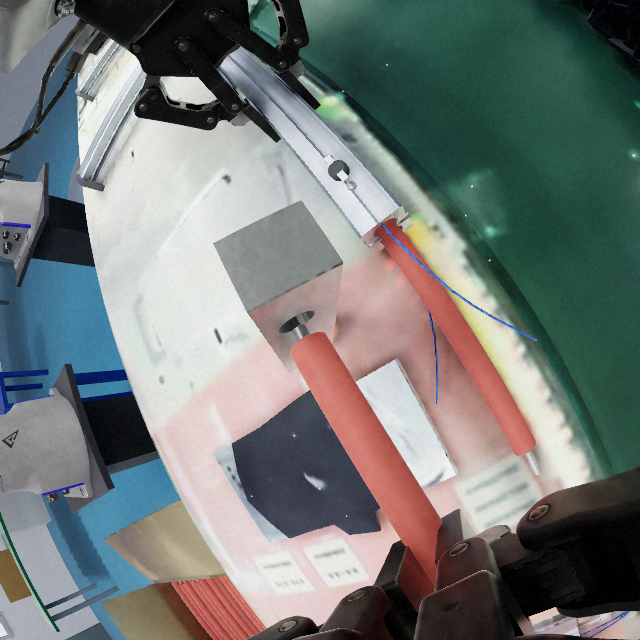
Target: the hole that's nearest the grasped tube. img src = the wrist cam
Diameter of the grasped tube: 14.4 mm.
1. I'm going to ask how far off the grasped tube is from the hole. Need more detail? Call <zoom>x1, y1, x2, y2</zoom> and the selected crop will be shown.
<zoom>240, 270, 450, 480</zoom>
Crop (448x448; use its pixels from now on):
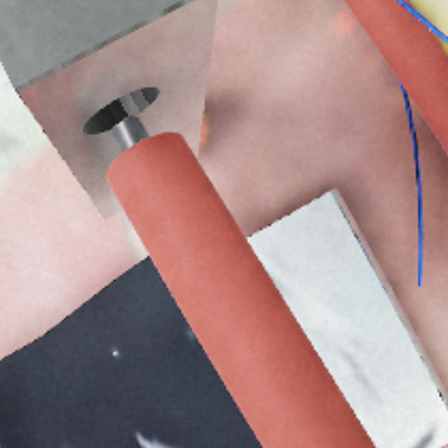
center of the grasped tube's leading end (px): (124, 123)
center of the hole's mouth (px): (121, 111)
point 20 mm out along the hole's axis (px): (177, 209)
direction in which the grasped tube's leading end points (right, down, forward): [-0.49, -0.79, 0.37]
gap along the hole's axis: 3.4 mm
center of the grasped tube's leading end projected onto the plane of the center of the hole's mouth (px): (114, 106)
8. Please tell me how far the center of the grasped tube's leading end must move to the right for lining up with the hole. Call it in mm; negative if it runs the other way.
0.7
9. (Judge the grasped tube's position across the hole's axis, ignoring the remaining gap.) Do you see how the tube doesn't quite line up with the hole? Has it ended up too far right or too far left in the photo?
It's ended up too far left.
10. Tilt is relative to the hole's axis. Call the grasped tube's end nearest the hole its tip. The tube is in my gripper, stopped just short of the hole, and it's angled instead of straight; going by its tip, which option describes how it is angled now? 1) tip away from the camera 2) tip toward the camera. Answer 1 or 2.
1
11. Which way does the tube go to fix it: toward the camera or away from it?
Away from the camera, 4.4 mm.
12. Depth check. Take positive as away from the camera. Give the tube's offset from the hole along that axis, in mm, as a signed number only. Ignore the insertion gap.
-4.4
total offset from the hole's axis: 4.4 mm
